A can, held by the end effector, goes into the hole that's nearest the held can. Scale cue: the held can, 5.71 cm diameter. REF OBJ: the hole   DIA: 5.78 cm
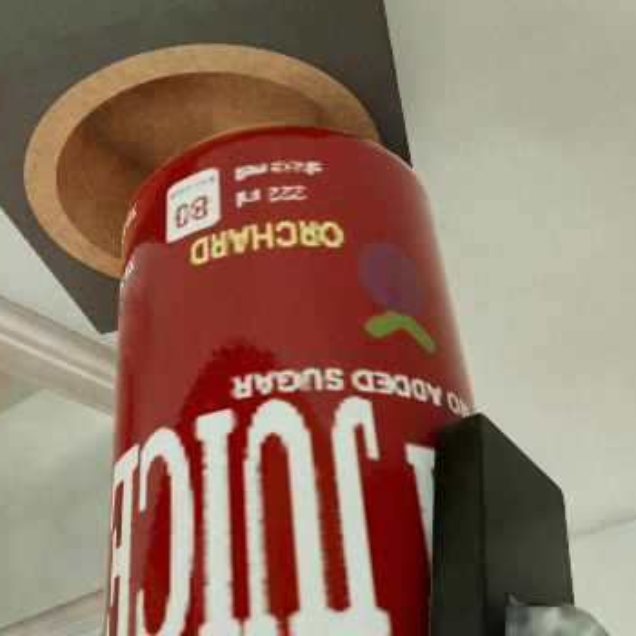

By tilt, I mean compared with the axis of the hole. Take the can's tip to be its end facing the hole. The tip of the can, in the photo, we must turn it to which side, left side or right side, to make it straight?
left
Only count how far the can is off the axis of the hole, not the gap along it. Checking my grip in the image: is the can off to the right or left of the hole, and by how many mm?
Right, 12.8 mm
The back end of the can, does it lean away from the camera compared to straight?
Yes
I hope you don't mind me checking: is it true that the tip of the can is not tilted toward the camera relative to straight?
No
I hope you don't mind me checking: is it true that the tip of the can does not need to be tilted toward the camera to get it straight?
Yes
